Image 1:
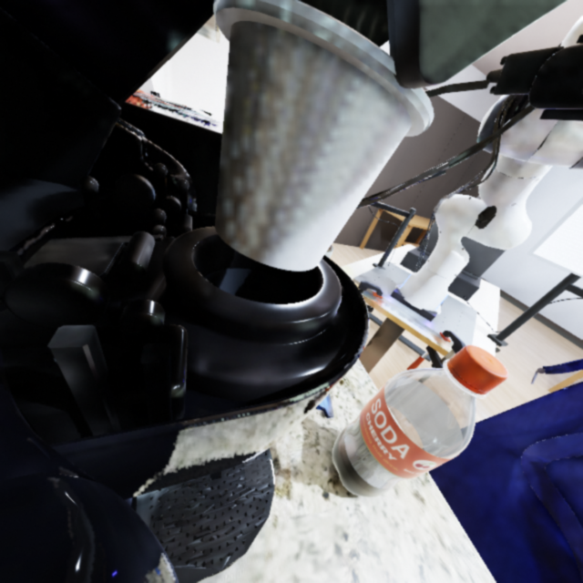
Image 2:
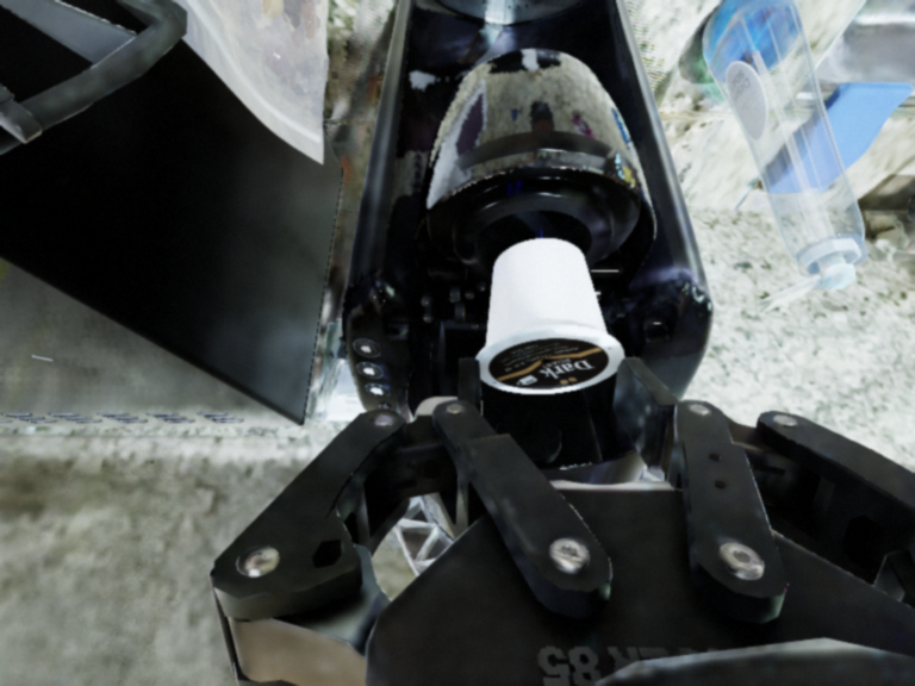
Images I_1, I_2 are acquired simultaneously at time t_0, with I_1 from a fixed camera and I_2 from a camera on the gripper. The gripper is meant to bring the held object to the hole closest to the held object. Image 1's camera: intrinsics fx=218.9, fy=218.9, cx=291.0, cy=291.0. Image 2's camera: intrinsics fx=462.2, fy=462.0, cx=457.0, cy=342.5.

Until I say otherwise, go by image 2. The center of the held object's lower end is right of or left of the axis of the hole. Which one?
right

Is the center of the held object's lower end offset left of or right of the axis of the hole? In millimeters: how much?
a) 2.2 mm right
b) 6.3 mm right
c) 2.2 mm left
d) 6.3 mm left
a
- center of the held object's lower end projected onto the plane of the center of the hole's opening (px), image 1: [264, 264]
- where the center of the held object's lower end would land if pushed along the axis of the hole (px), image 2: [537, 248]
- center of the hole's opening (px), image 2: [531, 248]
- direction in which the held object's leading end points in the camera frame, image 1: [-0.37, 0.77, 0.52]

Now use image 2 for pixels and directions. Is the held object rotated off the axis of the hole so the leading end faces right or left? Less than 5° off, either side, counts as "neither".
neither

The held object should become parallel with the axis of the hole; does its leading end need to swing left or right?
right
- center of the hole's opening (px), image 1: [262, 261]
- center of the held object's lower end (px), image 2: [538, 268]

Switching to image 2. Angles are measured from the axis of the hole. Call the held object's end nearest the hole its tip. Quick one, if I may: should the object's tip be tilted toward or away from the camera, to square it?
Toward
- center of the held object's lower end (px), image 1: [270, 240]
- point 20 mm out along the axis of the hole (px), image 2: [534, 291]
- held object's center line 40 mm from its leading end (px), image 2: [547, 358]
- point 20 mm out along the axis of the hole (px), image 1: [275, 207]
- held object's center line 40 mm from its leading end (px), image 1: [323, 93]

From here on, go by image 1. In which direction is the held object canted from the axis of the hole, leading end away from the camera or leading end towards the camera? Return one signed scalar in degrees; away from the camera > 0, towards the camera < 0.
-0.9
